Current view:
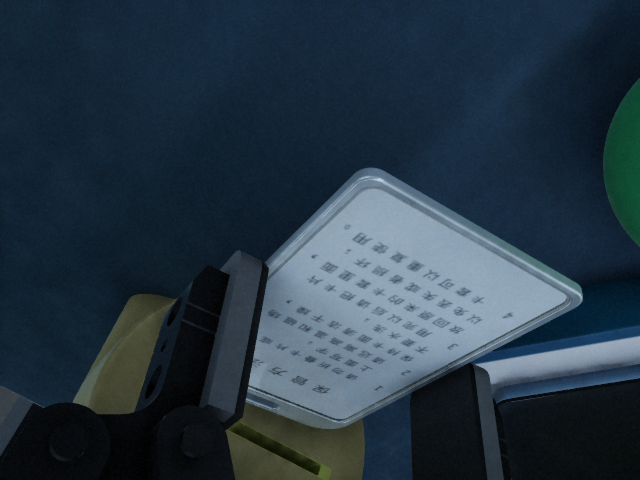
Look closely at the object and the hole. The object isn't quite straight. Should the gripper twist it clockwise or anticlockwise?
clockwise
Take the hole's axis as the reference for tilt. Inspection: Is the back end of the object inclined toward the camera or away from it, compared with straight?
The back end is inclined 6.8° away from the camera.
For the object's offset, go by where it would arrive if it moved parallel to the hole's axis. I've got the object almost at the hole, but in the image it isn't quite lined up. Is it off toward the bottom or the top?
top
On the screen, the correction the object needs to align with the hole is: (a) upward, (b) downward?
(b) downward
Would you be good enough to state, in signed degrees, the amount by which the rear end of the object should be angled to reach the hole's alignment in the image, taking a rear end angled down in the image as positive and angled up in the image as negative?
+5.5°
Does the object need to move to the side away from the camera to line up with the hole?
No
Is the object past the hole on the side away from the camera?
Yes
